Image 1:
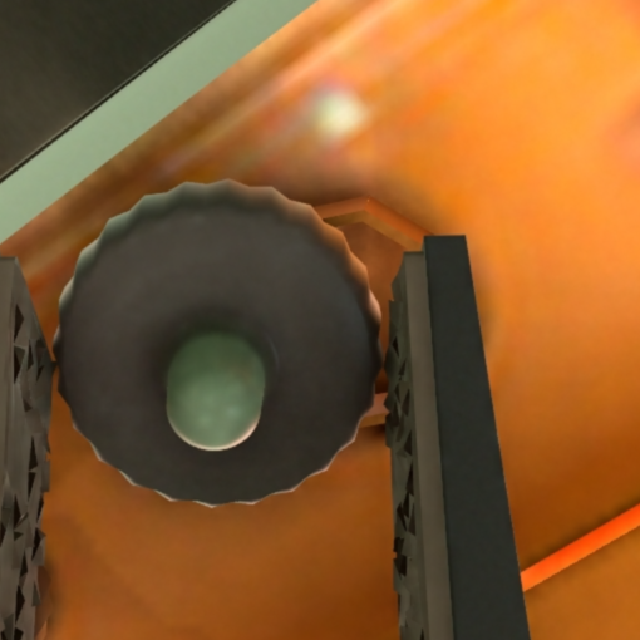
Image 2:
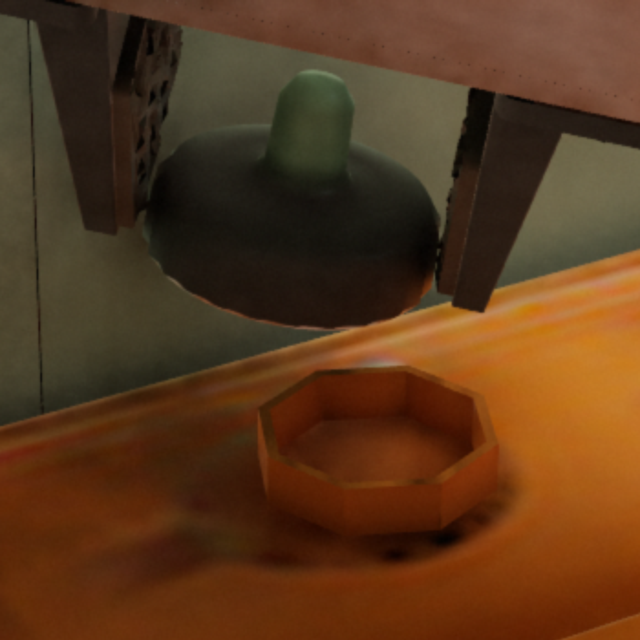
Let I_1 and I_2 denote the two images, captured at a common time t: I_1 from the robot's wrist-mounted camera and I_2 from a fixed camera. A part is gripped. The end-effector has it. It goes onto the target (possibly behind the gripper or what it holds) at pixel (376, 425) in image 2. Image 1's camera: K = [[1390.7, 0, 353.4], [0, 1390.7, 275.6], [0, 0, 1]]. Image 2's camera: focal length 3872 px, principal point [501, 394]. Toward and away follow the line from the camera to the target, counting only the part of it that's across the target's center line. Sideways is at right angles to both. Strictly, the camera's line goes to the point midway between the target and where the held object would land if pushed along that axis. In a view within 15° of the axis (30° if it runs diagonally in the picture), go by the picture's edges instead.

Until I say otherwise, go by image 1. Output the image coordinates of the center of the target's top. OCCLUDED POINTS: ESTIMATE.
[345, 325]
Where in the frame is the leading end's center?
[221, 332]
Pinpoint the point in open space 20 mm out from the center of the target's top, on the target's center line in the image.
[326, 389]
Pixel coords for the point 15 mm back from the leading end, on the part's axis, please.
[216, 380]
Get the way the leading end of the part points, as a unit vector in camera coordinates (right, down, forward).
[-0.06, -0.29, 0.95]
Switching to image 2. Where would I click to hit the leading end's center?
[287, 260]
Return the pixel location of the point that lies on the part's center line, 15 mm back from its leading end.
[307, 151]
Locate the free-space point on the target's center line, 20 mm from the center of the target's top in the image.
[379, 283]
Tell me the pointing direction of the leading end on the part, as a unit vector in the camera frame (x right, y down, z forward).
[-0.19, 0.86, 0.48]
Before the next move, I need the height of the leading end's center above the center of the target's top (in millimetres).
19
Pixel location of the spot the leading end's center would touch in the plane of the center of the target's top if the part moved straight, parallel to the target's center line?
[286, 394]
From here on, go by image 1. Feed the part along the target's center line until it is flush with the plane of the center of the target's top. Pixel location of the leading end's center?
[250, 276]
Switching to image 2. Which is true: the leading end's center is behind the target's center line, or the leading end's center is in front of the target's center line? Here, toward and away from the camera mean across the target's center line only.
Behind
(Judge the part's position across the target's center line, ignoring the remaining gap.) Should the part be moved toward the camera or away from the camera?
toward the camera
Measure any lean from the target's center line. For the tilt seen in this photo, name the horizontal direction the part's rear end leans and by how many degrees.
Right, 9°
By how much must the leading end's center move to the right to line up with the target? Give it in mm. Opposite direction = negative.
+11
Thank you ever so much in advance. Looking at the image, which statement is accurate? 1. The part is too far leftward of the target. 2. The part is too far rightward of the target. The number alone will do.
1
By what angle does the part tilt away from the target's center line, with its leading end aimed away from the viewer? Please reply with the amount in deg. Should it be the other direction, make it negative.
-1
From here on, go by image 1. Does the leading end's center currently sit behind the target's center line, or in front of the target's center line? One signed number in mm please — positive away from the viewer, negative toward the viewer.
-1
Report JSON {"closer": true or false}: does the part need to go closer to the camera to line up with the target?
{"closer": false}
